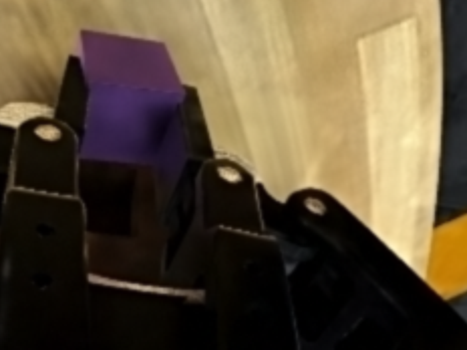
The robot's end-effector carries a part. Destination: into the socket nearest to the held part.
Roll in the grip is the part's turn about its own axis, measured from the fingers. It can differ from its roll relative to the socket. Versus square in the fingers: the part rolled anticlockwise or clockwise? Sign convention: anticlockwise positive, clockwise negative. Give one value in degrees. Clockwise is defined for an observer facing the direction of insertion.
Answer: 11

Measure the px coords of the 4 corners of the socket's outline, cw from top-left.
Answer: (50, 158), (138, 169), (138, 237), (37, 225)

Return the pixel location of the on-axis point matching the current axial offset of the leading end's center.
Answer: (96, 160)

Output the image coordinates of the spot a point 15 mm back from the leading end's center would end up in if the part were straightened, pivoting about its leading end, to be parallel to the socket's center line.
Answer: (114, 89)

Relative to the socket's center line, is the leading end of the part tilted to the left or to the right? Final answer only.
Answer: Left

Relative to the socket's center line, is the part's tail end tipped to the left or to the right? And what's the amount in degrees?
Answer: 7 degrees right

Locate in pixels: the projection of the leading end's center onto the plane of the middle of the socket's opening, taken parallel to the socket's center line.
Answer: (101, 166)

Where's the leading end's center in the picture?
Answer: (107, 131)

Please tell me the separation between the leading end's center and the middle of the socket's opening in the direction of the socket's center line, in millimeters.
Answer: 14

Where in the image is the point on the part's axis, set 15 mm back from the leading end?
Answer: (120, 91)

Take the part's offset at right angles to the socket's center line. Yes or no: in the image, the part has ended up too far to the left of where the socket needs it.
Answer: No

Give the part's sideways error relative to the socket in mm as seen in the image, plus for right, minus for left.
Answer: +2 mm

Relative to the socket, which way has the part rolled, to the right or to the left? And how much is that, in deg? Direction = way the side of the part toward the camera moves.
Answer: 10 degrees right

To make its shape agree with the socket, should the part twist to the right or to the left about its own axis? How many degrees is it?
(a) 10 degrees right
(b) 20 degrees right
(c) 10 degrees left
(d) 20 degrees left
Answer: c

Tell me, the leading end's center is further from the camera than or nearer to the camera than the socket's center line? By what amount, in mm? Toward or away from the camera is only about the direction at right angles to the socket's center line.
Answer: 13 mm further

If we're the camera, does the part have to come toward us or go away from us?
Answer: toward us

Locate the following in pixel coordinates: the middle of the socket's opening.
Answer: (91, 195)
